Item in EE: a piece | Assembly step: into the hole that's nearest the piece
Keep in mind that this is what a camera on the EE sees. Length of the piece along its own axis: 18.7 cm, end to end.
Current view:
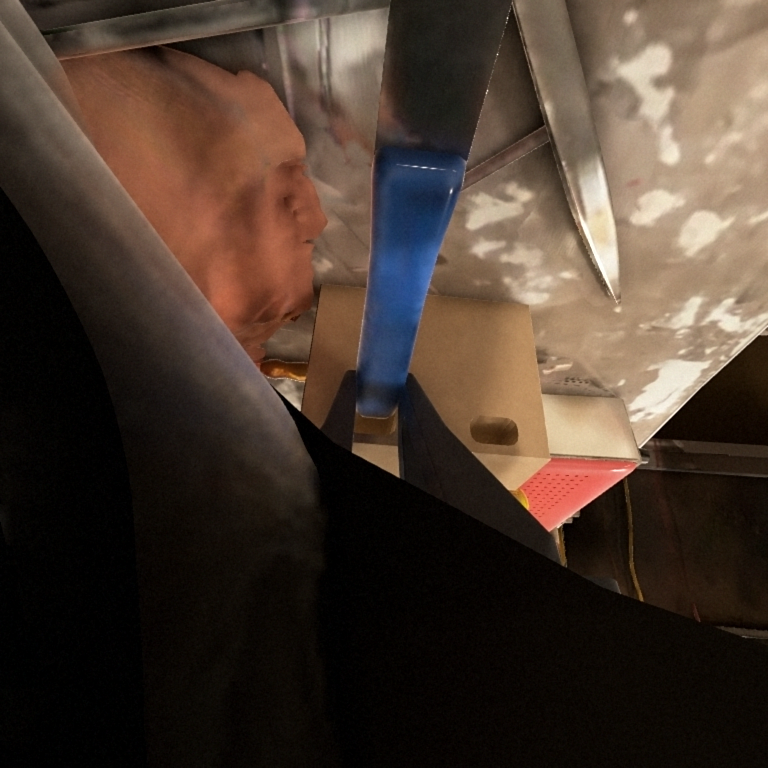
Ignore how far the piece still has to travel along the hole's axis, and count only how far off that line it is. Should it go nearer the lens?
Yes

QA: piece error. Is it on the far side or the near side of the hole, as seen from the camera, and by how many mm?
Far side, 1.9 mm
